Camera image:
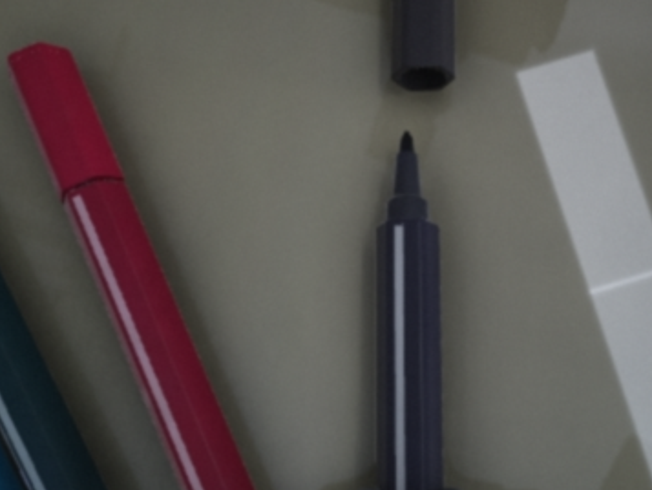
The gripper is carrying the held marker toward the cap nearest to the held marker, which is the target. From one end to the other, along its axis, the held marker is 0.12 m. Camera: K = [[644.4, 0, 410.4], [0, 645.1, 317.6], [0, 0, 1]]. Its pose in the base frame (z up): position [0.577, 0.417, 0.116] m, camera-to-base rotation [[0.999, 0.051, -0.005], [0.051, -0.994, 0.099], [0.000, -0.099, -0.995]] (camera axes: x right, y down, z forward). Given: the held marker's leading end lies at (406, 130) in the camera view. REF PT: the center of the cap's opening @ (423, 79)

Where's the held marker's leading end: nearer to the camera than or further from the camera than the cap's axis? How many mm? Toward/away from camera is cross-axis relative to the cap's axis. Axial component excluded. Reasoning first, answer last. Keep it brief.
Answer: Leading end at (406, 130), cap at (423, 79)
Gap along the axis ≈ 9.6 mm
Pushed straight in, it lands at (406, 78)
Its miss has a component of 0.5 px nearer to the camera
Scale that way ≈ 2.62 px/mm
Offset = 0.5 / 2.62 = 0.2 mm
=> nearer, 0.2 mm

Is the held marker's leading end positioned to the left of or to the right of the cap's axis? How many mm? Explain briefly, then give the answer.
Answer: Leading end at (406, 130), cap at (423, 79)
Gap along the axis ≈ 9.6 mm
Pushed straight in, it lands at (406, 78)
Its miss has a component of 16.3 px to the left
Scale that way ≈ 5.6 px/mm
Offset = 16.3 / 5.6 = 2.9 mm
=> left, 2.9 mm

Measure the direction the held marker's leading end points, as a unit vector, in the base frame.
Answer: [-0.06, 1.00, -0.06]

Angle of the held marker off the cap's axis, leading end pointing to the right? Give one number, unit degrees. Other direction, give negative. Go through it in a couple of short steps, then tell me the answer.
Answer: Leading end at (406, 130)
50 mm back along its center line: (409, 416)
If it were straight, that would be at (405, 416)
The difference has a component of 3.9 px to the right
At about 5.99 px/mm, that's 3.9 / 5.99 = 0.7 mm
Its rear end leans asin(0.7 / 50) = 1° that way, so its leading end points to the left
=> -1

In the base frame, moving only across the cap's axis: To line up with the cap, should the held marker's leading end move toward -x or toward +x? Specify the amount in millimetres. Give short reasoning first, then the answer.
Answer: Move to the right ≈ 2.9 mm, along [1.00, 0.05, 0.01]
Move further from the camera ≈ 0.2 mm, along [0.01, 0.00, -1.00]
x: 2.9 × 1.0 + 0.2 × 0.01 = 2.9 mm
=> +x, 2.9 mm

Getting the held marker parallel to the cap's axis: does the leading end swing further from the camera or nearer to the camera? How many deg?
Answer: nearer, 3°

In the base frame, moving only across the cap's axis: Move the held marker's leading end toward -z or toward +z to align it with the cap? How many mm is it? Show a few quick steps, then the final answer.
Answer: Move to the right ≈ 2.9 mm, along [1.00, 0.05, 0.01]
Move further from the camera ≈ 0.2 mm, along [0.01, 0.00, -1.00]
z: 2.9 × 0.01 + 0.2 × -1.0 = -0.2 mm
=> -z, 0.2 mm
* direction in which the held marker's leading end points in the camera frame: [-0.01, -0.99, 0.16]
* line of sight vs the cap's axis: 64°
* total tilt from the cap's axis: 4°
